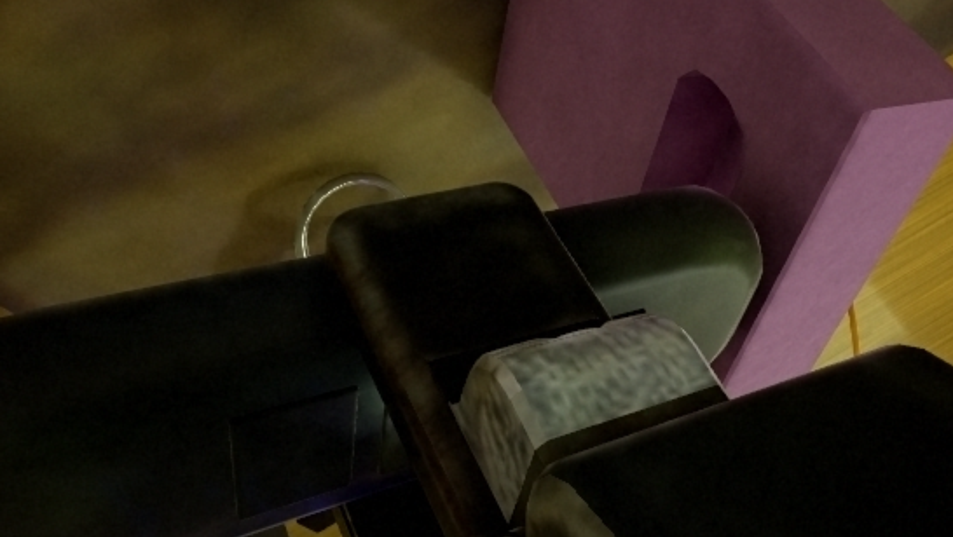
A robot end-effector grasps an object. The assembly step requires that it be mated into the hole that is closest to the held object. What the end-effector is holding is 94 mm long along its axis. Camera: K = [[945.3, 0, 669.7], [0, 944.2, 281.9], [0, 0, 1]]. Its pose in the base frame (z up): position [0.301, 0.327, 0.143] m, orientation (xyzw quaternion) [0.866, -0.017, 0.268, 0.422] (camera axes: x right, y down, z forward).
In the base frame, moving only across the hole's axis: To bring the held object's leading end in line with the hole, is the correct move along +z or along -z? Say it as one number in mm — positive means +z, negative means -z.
-18
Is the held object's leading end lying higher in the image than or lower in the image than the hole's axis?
lower
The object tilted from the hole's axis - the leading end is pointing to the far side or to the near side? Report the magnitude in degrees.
far side, 1°
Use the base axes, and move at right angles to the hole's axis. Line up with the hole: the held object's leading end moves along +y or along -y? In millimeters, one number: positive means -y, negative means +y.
1
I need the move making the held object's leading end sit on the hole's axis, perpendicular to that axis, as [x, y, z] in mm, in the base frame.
[-0.1, -0.9, -17.6]
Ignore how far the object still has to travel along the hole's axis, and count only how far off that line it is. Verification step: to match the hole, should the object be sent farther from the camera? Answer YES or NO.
YES
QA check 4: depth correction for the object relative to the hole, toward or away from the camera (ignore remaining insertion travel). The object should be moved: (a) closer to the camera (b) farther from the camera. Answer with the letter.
b
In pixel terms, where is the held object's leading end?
[734, 282]
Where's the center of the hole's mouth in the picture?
[678, 201]
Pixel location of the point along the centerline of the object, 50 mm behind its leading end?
[387, 375]
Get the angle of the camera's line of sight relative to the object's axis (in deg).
54°
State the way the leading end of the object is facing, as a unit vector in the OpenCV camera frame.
[0.82, -0.21, 0.53]
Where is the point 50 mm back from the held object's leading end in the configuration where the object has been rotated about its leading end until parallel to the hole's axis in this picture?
[384, 367]
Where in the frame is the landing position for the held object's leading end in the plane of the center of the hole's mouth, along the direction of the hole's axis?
[740, 281]
